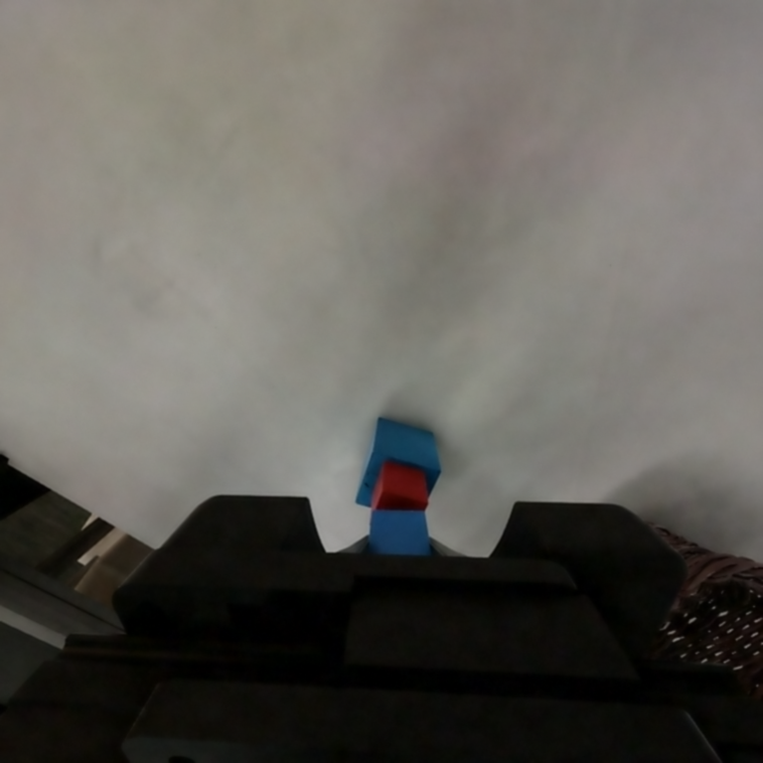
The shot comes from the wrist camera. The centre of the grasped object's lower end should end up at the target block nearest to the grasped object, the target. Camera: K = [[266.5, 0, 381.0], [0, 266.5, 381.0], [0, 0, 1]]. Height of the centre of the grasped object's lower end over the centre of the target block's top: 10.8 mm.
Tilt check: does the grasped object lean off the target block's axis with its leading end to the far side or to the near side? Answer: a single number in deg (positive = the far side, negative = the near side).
6
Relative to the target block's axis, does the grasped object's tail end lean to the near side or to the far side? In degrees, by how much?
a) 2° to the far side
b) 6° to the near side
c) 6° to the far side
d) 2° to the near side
b
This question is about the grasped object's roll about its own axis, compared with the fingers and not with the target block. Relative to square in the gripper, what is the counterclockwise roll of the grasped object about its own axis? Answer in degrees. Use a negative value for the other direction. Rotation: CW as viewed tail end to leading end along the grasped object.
1
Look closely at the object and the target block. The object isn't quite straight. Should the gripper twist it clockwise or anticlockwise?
clockwise
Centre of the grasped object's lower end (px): (398,531)
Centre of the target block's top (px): (398,515)
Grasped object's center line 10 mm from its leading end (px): (398,546)
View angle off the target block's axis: 47°
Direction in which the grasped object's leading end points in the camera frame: [0.05, -0.25, 0.97]
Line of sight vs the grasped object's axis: 44°
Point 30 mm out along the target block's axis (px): (398,565)
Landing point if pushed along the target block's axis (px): (398,515)
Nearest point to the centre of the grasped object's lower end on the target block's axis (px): (398,531)
